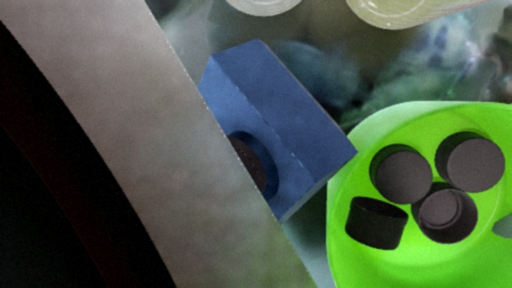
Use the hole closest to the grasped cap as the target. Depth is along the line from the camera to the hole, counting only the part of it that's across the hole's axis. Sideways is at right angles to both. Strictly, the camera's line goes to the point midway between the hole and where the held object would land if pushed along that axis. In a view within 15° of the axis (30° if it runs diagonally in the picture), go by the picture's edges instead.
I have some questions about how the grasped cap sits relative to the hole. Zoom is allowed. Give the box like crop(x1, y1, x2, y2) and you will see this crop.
crop(160, 70, 330, 240)
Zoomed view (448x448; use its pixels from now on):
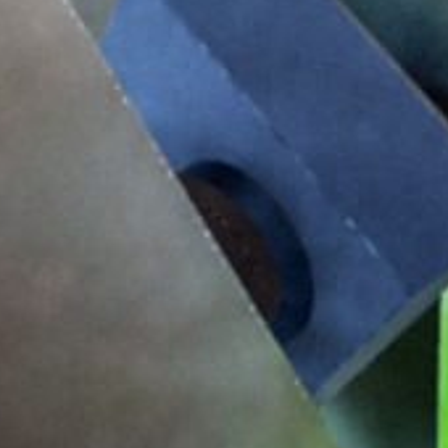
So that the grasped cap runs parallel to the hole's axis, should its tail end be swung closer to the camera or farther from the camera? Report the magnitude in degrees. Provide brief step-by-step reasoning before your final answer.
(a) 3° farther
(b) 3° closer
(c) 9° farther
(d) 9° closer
Leading end at [191, 257]
10 mm back along its center line: [158, 291]
If it were straight, that would be at [146, 284]
The difference has a component of 5.0 px closer to the camera
At about 3.17 px/mm, that's 5.0 / 3.17 = 1.6 mm
Its tail end leans asin(1.6 / 10) = 9° that way, so its leading end points farther from the camera
So: c
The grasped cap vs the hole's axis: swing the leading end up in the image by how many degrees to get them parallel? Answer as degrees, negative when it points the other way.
-11
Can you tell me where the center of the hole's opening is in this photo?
[238, 254]
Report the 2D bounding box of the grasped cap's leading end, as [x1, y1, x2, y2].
[108, 168, 281, 340]
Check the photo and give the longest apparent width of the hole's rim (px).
203 px
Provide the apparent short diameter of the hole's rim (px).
115 px
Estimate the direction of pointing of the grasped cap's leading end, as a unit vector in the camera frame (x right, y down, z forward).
[0.50, -0.50, 0.71]
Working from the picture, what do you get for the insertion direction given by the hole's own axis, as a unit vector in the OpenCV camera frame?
[0.70, -0.39, 0.60]
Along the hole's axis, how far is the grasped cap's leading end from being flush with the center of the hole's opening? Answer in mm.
8.7 mm
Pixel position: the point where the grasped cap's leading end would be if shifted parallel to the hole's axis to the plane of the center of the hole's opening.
[229, 236]
